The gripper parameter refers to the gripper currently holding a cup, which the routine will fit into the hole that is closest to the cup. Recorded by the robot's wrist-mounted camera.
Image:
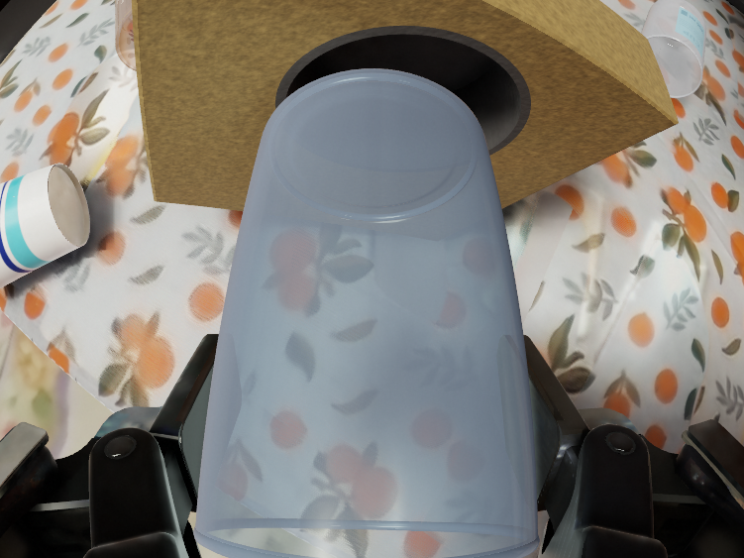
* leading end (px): [373, 155]
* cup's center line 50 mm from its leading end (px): [371, 320]
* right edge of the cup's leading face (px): [482, 157]
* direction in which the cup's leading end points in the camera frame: [0.03, -0.92, 0.39]
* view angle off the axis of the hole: 55°
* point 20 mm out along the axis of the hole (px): [404, 176]
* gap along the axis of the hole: 12.0 mm
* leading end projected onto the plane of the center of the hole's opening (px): [373, 120]
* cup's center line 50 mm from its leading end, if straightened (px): [370, 333]
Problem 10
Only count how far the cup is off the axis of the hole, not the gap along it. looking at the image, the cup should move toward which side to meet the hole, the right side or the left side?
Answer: the right side
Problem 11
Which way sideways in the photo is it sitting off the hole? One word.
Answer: left
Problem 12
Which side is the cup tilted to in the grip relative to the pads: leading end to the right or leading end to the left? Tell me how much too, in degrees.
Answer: right, 2°
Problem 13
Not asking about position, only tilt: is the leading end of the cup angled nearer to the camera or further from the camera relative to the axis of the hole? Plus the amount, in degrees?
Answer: further, 15°
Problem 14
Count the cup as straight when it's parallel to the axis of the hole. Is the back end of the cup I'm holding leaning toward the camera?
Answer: Yes.
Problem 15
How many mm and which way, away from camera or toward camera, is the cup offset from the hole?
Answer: 2.5 mm away from the camera.
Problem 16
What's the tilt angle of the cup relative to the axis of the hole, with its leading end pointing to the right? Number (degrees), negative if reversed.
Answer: -1
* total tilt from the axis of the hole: 15°
